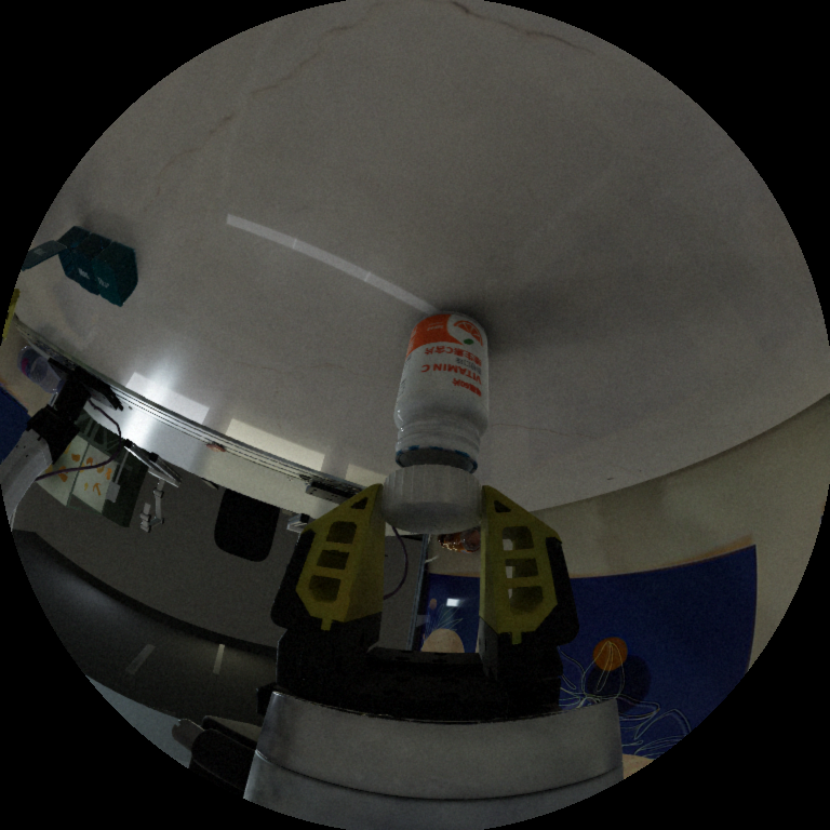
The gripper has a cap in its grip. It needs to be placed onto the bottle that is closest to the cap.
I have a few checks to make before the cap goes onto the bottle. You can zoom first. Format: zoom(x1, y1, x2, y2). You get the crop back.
zoom(350, 410, 530, 590)
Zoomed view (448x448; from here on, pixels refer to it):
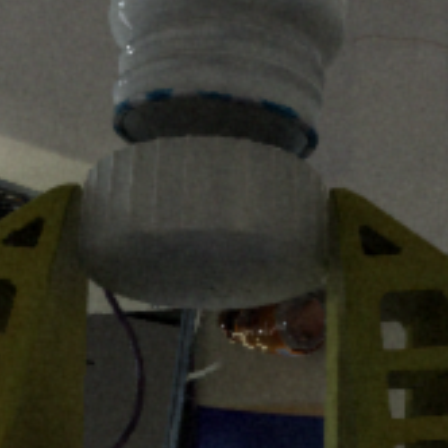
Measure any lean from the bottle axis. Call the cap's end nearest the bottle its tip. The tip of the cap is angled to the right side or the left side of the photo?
It is angled to the left side.
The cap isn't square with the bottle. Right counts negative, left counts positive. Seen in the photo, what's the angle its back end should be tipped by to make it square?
5°
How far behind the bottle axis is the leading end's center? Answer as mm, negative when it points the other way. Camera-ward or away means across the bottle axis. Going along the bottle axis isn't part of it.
+5.9
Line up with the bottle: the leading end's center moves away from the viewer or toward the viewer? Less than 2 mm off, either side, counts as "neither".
toward
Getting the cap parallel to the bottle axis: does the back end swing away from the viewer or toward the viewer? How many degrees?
9° away
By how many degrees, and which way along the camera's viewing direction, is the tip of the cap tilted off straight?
9° away from the camera
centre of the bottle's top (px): (214, 139)
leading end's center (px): (205, 194)
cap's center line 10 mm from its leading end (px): (203, 247)
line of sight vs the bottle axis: 69°
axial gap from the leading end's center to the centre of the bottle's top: 8.4 mm
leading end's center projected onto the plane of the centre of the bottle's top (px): (210, 150)
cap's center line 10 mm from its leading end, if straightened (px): (198, 250)
